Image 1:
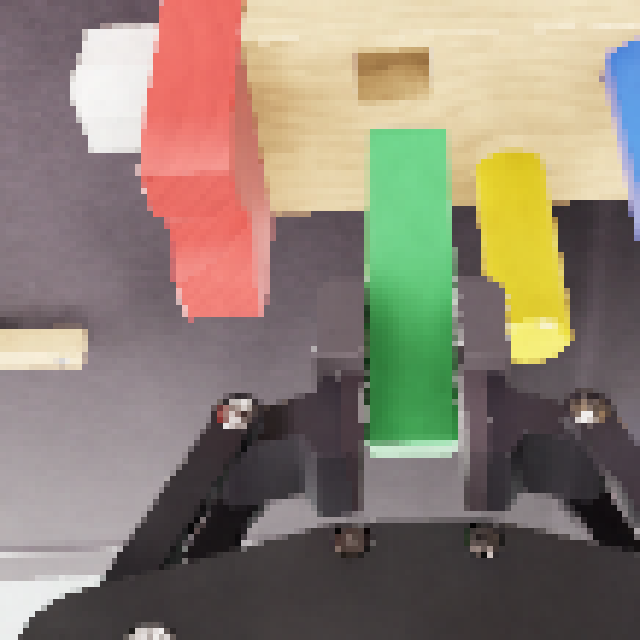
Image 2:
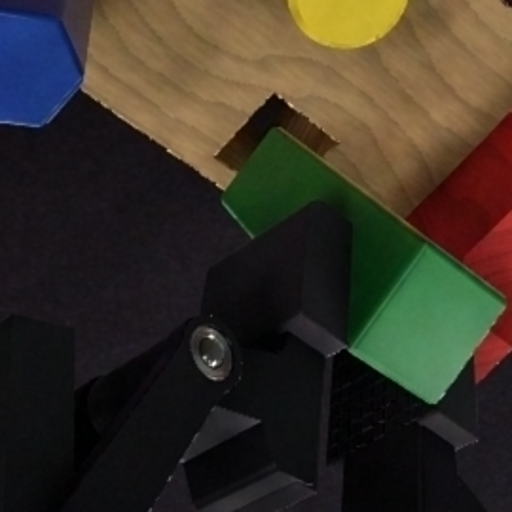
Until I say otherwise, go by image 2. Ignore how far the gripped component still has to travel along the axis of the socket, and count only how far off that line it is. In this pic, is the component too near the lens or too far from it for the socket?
Too near
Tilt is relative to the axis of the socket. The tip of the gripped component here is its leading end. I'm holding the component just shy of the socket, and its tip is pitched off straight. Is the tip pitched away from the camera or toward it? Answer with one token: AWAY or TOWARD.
AWAY
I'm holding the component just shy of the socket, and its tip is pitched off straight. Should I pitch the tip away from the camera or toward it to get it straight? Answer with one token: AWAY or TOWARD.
TOWARD
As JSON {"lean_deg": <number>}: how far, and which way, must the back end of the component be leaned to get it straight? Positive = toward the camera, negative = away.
{"lean_deg": -7.8}
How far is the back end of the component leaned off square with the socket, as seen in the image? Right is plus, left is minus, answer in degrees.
13.7°
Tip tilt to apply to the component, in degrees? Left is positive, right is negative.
-13.7°
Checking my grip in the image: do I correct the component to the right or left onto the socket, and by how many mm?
Right, 1.1 mm
